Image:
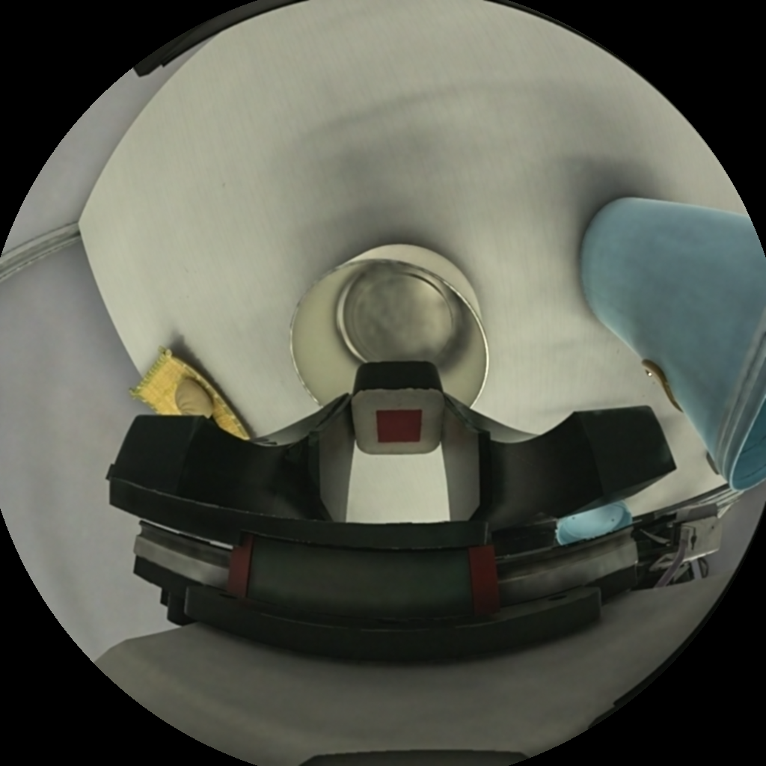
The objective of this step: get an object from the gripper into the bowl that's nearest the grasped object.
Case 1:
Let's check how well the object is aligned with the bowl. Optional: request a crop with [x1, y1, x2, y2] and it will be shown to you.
[200, 180, 590, 570]
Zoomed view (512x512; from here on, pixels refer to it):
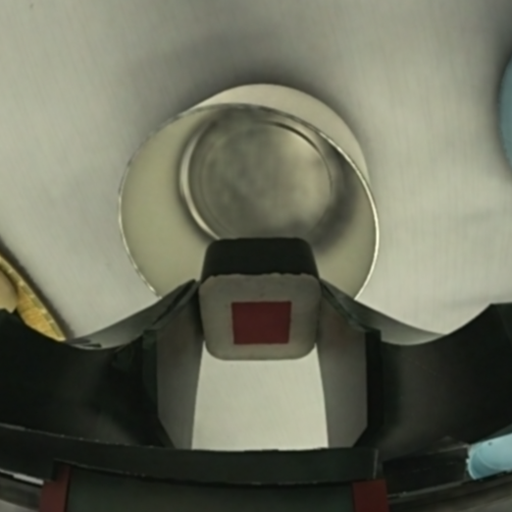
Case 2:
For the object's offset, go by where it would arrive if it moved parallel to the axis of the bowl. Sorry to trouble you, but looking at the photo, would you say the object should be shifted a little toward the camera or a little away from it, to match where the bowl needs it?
toward
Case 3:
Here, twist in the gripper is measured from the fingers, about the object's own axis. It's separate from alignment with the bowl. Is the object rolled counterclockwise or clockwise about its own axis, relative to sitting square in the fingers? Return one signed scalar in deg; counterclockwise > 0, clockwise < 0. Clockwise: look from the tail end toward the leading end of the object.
-1.3
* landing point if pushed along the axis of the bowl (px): [263, 268]
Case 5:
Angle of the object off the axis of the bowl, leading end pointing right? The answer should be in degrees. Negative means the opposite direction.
-11.2
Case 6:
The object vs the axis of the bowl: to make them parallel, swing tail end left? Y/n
yes
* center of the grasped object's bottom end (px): [259, 280]
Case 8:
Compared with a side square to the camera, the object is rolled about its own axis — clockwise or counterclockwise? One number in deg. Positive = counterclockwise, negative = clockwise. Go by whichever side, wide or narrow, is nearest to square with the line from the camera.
-1.3
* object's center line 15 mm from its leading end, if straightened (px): [251, 304]
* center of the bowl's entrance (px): [239, 242]
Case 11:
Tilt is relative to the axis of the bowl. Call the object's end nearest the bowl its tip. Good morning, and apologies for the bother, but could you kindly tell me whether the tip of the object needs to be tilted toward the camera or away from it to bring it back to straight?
Toward
